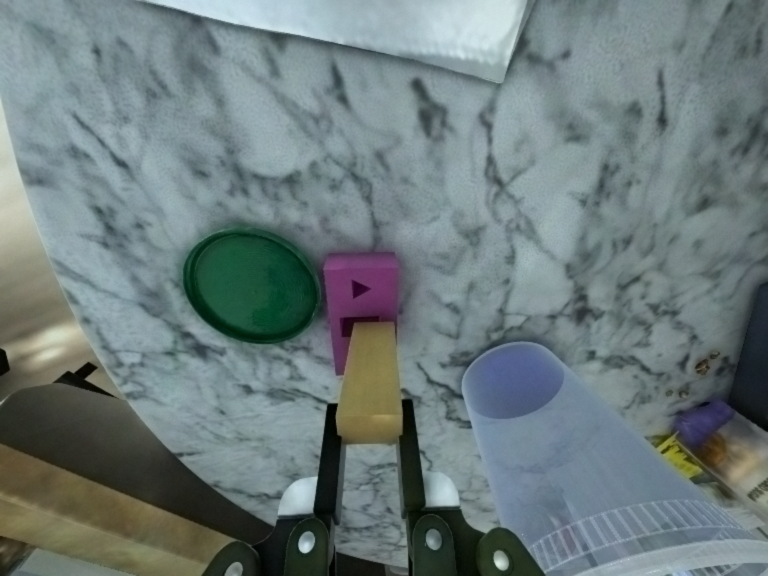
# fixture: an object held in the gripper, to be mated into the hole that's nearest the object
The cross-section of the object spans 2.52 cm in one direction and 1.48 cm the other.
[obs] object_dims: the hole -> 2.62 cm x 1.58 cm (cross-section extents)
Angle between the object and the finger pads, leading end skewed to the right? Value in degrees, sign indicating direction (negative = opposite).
2
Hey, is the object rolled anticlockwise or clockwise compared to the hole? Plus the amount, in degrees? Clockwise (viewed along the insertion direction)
anticlockwise, 1 degree
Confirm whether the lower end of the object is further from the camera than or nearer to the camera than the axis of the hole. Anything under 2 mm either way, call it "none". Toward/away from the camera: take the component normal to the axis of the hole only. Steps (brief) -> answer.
Leading end at [374, 332], hole at [360, 326]
Gap along the axis ≈ 5.4 mm
Pushed straight in, it lands at [374, 326]
Its miss has a component of 0.3 px further from the camera
Scale that way ≈ 1.24 px/mm
Offset = 0.3 / 1.24 = 0.2 mm
=> none
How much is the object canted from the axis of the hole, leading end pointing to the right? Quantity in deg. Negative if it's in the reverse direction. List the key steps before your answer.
Leading end at [374, 332]
50 mm back along its center line: [371, 386]
If it were straight, that would be at [377, 396]
The difference has a component of 5.8 px to the left
At about 2.13 px/mm, that's 5.8 / 2.13 = 2.7 mm
Its rear end leans asin(2.7 / 50) = 3° that way, so its leading end points to the right
=> 3
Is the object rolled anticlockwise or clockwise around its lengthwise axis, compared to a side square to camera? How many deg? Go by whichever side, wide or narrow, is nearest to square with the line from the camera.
anticlockwise, 4 degrees
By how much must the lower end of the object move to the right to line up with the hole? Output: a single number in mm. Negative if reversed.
-8.9
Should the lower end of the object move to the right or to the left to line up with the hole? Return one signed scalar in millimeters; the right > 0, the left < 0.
-8.9
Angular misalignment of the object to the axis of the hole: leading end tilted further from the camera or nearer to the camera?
further
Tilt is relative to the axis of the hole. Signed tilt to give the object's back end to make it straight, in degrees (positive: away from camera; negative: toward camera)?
+8°
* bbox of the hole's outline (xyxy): [339, 316, 380, 337]
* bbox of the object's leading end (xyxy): [354, 321, 394, 342]
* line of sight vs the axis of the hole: 37 degrees
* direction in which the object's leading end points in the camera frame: [-0.01, -0.35, 0.94]
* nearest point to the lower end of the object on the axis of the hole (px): [360, 332]
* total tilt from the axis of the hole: 8 degrees
